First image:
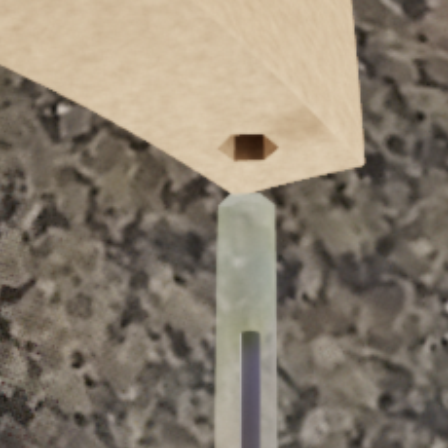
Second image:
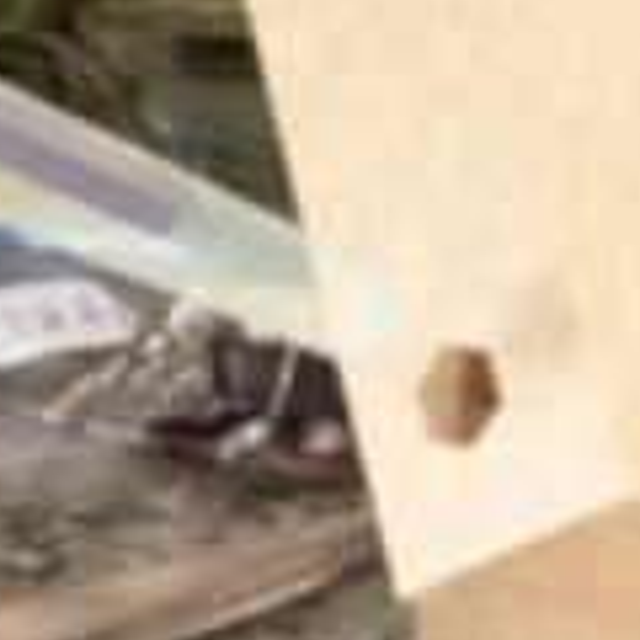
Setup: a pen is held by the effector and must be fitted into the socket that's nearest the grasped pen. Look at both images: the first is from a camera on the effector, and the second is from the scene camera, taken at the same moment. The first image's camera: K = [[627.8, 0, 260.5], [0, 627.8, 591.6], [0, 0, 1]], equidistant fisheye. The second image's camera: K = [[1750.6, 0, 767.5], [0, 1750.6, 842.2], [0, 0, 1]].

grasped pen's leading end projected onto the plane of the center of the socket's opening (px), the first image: (246, 135)
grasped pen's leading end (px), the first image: (246, 204)
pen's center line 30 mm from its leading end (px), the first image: (246, 401)
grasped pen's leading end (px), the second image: (363, 317)
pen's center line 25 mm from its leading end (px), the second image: (104, 203)
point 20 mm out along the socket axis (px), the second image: (284, 348)
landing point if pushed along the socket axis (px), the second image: (464, 349)
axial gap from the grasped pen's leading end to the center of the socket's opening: 12 mm
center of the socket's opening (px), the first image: (248, 147)
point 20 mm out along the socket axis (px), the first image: (247, 260)
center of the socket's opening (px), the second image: (457, 396)
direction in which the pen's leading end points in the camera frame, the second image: [0.45, 0.03, 0.89]
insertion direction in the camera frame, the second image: [0.47, -0.05, 0.88]

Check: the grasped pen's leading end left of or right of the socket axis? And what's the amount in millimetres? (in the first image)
0 mm
